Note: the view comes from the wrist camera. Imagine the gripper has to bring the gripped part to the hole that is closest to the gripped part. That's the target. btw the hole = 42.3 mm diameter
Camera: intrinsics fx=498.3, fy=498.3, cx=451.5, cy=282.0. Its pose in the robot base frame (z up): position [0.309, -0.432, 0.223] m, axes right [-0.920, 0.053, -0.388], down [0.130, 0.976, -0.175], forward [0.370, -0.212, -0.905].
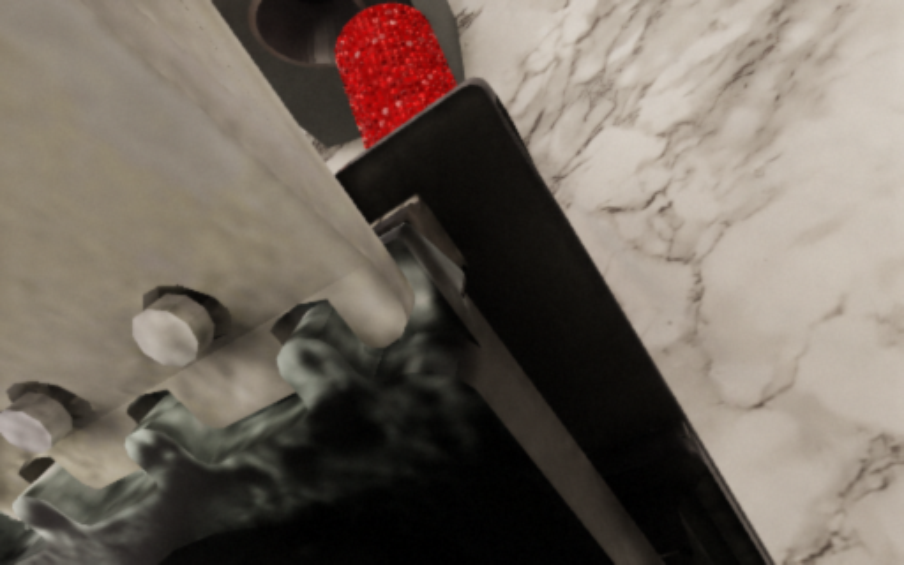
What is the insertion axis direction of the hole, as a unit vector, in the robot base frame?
[0.07, -1.00, 0.00]

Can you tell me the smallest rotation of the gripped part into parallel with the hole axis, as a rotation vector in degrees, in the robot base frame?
[2, 0, -13]

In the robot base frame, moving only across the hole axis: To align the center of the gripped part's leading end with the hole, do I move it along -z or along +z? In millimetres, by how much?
9.0 mm +z

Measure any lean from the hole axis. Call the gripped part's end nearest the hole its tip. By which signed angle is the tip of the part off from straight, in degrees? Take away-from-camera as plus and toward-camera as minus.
+6°

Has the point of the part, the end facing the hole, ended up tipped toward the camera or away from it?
Away from it

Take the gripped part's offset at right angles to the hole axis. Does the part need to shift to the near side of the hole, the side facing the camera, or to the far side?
far

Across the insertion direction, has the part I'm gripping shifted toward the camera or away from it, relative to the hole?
It has shifted toward the camera.

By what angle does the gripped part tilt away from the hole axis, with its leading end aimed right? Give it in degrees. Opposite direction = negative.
-12

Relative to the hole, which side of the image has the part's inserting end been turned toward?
Left
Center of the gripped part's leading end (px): (382, 43)
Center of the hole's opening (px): (313, 27)
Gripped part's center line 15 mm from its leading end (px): (394, 73)
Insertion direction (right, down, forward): [-0.12, -0.96, 0.24]
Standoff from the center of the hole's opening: 11.9 mm
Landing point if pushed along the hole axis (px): (379, 17)
